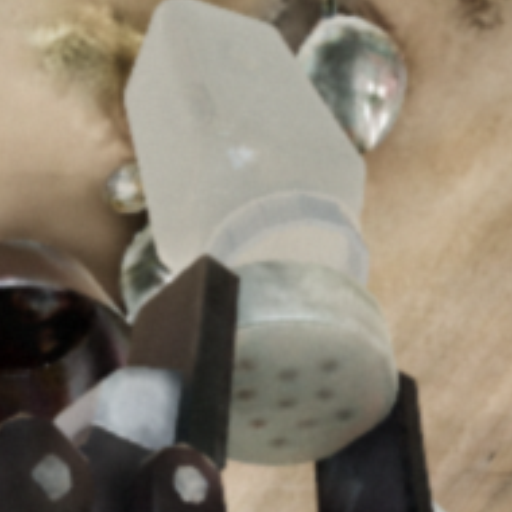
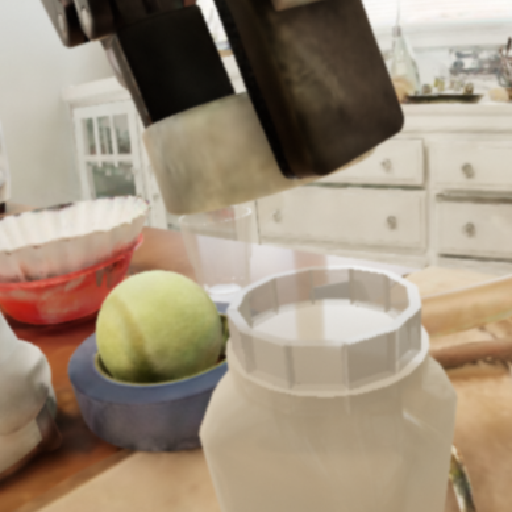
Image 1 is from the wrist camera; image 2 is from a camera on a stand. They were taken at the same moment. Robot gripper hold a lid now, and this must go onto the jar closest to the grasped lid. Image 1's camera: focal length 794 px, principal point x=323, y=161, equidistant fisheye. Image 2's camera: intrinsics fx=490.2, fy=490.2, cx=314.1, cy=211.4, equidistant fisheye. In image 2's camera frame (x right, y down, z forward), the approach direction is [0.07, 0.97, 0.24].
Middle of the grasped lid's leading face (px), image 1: x=277, y=338
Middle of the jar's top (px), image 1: x=293, y=284
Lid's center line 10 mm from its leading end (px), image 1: x=281, y=377
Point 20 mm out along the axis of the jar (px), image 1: x=322, y=350
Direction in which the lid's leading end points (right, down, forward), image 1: [-0.10, -0.55, 0.83]
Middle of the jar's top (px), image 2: x=324, y=298
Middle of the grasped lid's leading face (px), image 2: x=271, y=180
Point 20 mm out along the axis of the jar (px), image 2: x=316, y=190
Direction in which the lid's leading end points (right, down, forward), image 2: [0.28, 0.94, 0.20]
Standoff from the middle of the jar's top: 21 mm
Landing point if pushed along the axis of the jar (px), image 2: x=281, y=284
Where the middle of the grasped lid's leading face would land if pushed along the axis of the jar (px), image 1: x=250, y=267
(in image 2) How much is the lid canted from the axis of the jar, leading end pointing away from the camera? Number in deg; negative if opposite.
-2.9
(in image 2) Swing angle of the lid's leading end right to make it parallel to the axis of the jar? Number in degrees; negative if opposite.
-12.0
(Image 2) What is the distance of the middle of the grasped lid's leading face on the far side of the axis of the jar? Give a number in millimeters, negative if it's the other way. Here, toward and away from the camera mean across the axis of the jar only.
9
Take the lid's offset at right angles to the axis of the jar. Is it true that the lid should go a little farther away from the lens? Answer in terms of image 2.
No
